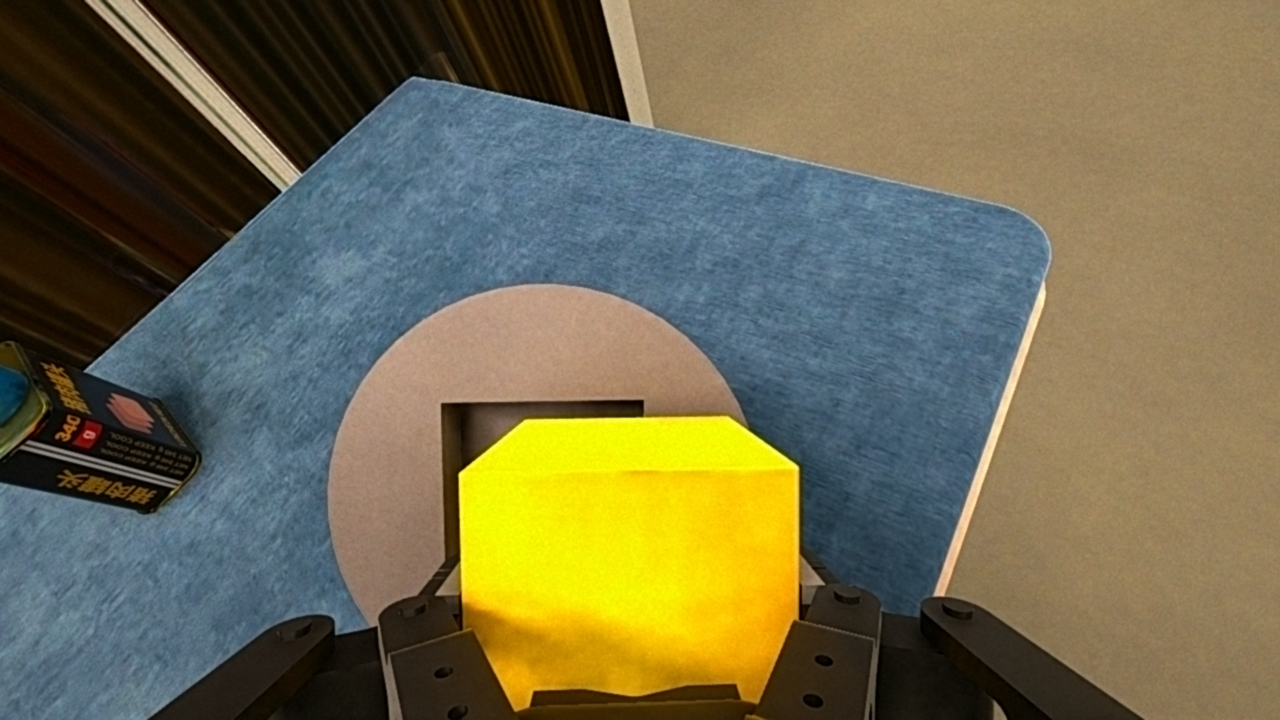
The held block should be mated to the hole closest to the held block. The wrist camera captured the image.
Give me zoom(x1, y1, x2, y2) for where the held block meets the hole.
zoom(140, 20, 840, 720)
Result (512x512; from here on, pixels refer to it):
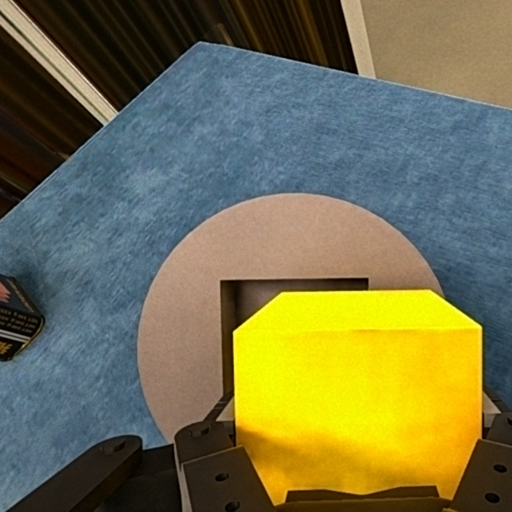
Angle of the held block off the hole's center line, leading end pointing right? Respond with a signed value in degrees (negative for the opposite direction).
-2
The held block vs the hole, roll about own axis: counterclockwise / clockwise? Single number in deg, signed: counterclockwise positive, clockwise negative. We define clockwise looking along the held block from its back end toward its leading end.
0
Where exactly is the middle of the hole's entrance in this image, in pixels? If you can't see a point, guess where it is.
[295, 352]
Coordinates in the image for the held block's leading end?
[357, 364]
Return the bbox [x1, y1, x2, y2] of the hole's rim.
[219, 277, 371, 426]
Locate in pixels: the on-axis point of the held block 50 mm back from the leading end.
[359, 417]
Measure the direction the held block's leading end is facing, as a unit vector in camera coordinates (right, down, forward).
[-0.03, -0.04, 1.00]
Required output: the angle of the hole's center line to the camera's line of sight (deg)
20 degrees
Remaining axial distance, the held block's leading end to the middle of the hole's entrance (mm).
2.2 mm
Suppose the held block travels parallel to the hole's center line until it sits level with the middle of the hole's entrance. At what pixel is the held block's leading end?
[357, 362]
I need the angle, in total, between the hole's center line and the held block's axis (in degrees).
2 degrees
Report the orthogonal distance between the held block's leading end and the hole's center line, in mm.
29.6 mm
